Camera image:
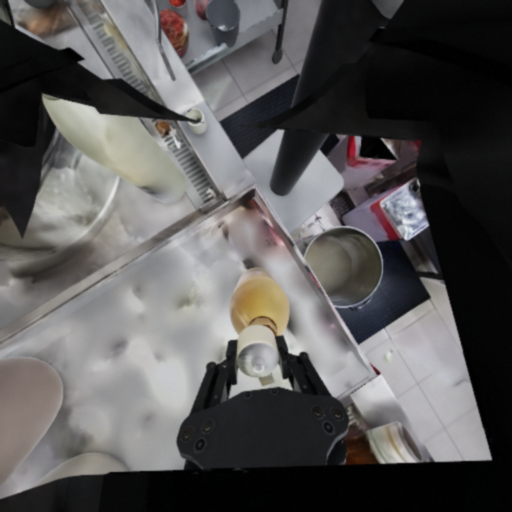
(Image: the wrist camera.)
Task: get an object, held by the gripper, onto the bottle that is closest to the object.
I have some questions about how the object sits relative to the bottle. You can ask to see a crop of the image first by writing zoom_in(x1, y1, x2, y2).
zoom_in(210, 290, 310, 390)
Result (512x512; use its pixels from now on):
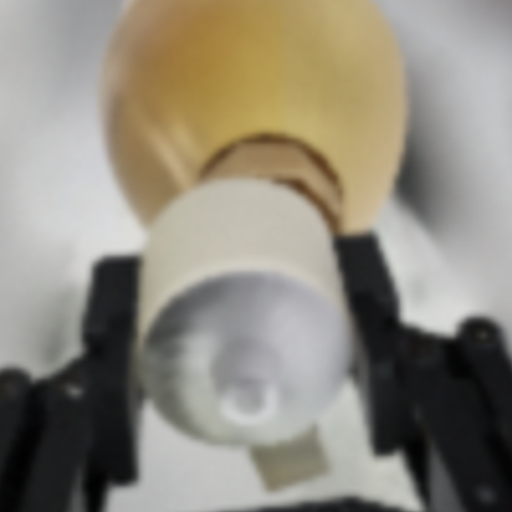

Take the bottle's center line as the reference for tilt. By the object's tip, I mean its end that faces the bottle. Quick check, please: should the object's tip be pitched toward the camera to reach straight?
No

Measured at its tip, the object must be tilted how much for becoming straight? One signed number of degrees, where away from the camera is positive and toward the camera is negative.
+11°

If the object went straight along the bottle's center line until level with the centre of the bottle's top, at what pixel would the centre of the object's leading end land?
(237, 247)

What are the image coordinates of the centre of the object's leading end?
(238, 259)

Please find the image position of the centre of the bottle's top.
(270, 243)

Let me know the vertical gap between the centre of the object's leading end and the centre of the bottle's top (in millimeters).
5

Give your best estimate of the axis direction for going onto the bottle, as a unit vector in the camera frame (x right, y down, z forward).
[-0.04, -0.01, 1.00]
